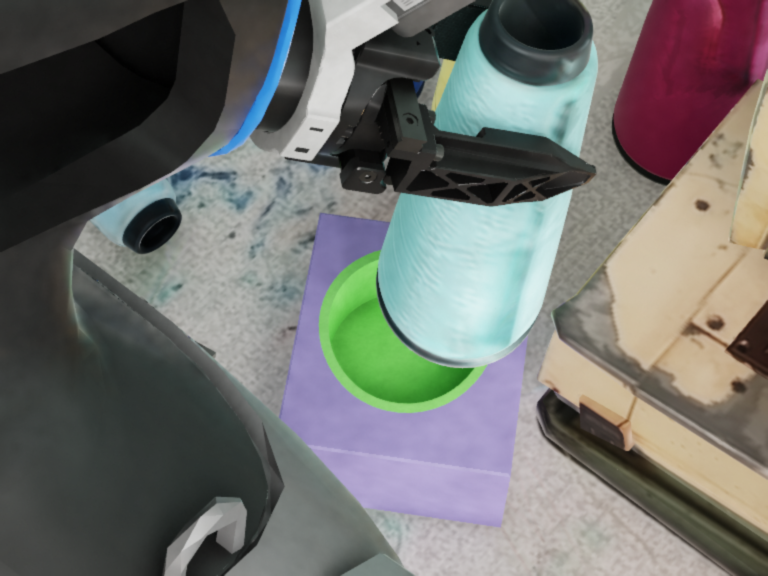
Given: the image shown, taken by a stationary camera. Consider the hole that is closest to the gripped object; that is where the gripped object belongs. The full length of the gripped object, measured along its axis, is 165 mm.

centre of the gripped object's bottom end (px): (459, 290)
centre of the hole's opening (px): (409, 327)
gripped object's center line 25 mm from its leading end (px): (470, 255)
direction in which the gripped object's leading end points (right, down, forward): [-0.14, 0.54, 0.83]
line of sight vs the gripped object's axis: 35°
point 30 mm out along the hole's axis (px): (411, 291)
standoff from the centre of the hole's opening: 61.5 mm
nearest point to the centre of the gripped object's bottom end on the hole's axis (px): (414, 251)
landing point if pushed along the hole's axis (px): (450, 365)

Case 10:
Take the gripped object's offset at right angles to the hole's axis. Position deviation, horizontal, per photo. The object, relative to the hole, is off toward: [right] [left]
Right

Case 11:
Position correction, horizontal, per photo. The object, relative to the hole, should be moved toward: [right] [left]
Left

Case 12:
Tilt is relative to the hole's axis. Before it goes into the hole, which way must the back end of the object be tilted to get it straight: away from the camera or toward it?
The back end must be tilted 2° toward the camera.

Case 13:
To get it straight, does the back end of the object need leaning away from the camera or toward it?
Toward the camera

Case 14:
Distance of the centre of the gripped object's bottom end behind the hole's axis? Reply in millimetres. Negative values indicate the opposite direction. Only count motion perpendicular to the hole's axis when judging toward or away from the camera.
-16.6

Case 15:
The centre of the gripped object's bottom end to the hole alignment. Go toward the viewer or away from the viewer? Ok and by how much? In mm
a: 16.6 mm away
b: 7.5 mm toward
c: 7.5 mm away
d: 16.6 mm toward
a
